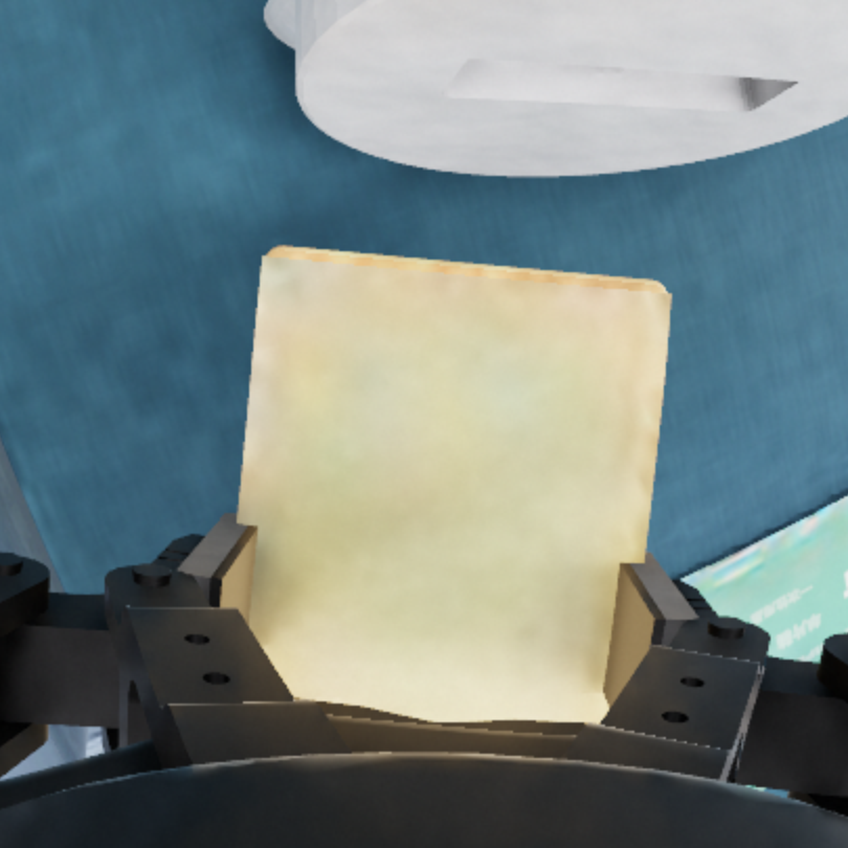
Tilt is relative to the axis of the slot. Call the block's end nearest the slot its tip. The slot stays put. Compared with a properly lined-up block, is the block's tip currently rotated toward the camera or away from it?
The tip is rotated 6° toward the camera.

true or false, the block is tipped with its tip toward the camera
true

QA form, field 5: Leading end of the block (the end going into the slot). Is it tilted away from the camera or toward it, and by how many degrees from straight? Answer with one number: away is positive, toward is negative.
-6°

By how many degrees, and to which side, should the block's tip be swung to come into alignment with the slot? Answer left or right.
10 degrees, left

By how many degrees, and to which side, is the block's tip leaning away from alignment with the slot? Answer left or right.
10 degrees, right

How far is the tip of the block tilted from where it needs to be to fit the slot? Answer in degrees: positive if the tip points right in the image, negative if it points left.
+10°

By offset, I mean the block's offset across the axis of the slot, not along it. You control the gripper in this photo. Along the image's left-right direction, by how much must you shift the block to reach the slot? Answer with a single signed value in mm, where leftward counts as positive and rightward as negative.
-31.1 mm

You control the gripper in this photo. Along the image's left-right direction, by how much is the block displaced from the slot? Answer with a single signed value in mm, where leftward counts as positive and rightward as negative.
+31.1 mm

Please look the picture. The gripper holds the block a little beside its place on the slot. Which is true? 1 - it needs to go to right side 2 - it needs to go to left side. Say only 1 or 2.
1

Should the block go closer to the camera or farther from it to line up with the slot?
Farther
